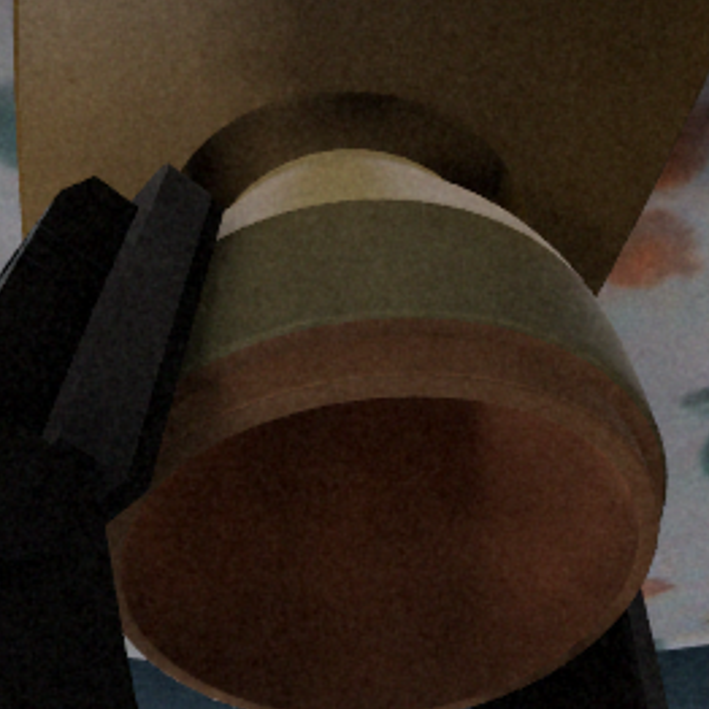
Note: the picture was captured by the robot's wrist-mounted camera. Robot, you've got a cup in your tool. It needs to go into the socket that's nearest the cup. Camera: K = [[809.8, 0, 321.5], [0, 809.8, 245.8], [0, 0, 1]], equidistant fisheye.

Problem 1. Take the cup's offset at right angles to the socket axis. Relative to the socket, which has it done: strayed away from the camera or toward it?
toward

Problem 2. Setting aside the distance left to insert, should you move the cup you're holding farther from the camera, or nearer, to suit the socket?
Farther

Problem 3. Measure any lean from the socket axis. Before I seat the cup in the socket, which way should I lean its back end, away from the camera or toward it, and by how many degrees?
Away from the camera, by 11.4 degrees.

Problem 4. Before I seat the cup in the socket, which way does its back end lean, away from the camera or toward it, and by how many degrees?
Toward the camera, by 11.4 degrees.

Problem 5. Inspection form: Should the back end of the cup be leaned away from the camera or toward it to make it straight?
The back end should be leaned 11.4° away from the camera.

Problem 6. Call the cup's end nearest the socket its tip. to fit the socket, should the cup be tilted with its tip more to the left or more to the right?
right

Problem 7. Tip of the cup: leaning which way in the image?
Left

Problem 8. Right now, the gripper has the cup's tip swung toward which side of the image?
Left
